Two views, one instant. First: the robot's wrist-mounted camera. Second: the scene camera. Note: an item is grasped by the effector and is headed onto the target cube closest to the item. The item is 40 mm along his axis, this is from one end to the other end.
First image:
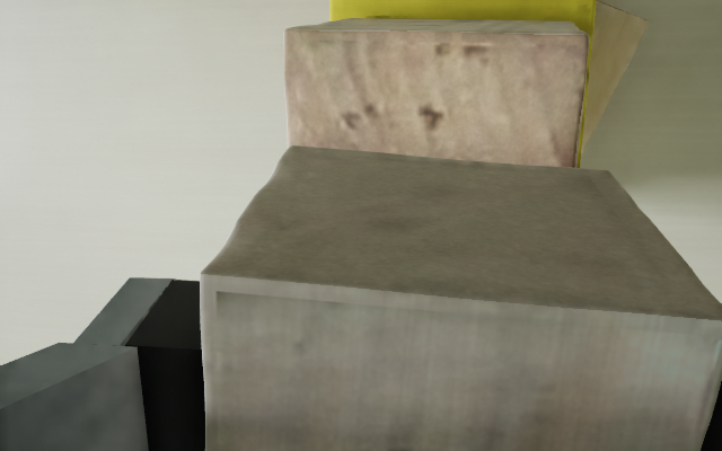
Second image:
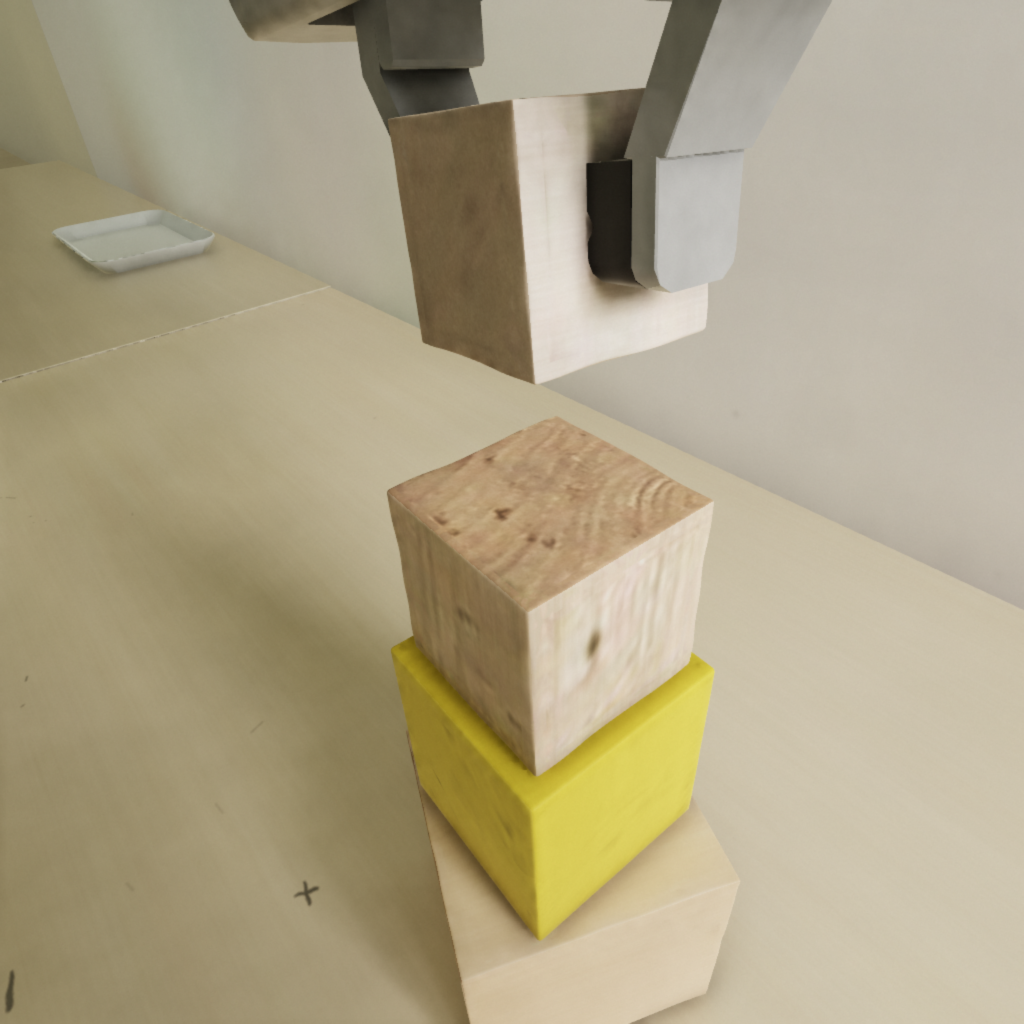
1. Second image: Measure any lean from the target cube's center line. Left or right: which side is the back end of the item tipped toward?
Left
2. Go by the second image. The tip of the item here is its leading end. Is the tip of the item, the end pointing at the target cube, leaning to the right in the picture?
Yes
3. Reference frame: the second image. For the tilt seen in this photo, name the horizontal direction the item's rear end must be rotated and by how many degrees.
Right, 3°
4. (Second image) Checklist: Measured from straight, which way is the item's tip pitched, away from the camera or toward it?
The tip is pitched 7° toward the camera.
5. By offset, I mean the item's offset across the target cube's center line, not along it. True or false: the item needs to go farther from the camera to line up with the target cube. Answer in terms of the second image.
False
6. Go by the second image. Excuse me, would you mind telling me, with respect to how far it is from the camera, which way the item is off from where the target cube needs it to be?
Too far from the camera
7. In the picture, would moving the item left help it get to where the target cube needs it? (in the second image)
Yes
